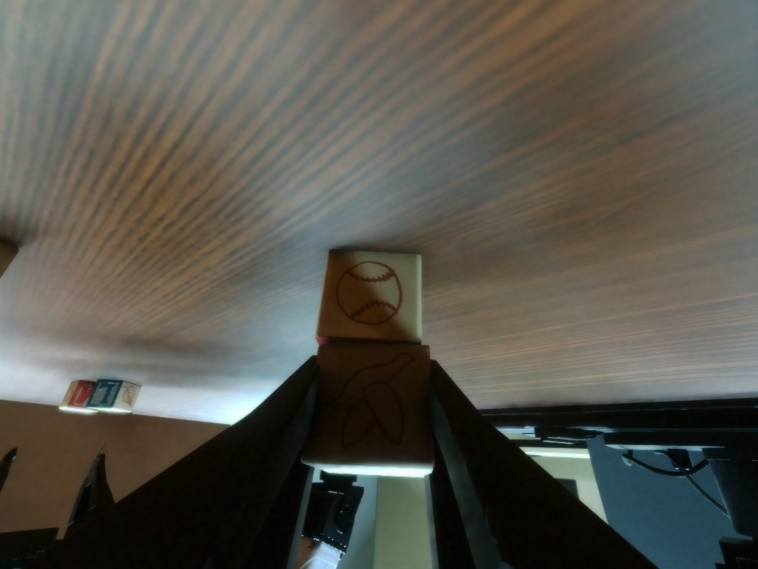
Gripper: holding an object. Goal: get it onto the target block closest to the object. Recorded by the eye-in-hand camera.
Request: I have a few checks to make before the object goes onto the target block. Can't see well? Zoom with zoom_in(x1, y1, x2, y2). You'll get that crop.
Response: zoom_in(250, 260, 510, 520)
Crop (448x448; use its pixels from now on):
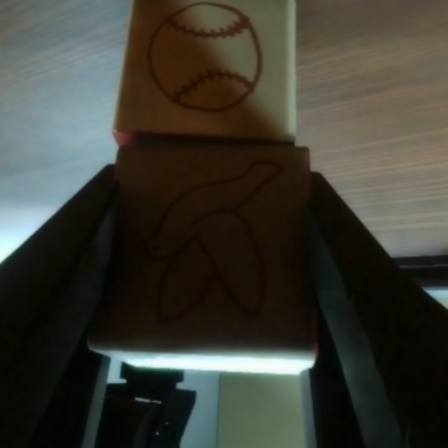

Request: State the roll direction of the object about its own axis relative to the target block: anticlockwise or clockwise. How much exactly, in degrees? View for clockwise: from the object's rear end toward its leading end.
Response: anticlockwise, 6.5 degrees

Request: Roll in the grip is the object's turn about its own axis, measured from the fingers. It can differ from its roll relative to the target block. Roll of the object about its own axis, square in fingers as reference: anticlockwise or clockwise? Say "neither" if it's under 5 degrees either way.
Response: anticlockwise

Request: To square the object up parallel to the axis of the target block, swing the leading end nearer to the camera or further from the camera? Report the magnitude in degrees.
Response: nearer, 6.0 degrees

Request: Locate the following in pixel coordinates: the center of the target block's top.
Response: (204, 162)

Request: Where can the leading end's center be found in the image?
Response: (221, 175)

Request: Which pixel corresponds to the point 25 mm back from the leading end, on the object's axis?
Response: (212, 330)

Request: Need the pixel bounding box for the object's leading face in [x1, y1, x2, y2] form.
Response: [117, 140, 309, 203]

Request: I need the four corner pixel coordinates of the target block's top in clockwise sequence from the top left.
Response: (107, 131), (297, 142), (279, 186), (132, 178)

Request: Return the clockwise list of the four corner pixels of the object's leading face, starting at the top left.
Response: (117, 140), (309, 142), (305, 203), (154, 200)

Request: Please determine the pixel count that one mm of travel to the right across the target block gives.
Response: 5.5

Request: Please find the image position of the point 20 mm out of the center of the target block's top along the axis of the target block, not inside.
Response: (195, 281)

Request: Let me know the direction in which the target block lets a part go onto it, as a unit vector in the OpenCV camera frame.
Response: [0.06, -0.88, 0.46]

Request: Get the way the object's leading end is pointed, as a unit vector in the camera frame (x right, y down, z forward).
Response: [0.05, -0.83, 0.55]

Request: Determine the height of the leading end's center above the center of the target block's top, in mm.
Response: 2 mm

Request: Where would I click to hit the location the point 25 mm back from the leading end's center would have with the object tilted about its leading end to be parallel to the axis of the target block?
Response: (212, 331)

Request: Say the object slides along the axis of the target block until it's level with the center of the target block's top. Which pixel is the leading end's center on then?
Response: (222, 163)

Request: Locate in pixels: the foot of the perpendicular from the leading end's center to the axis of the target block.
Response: (203, 174)
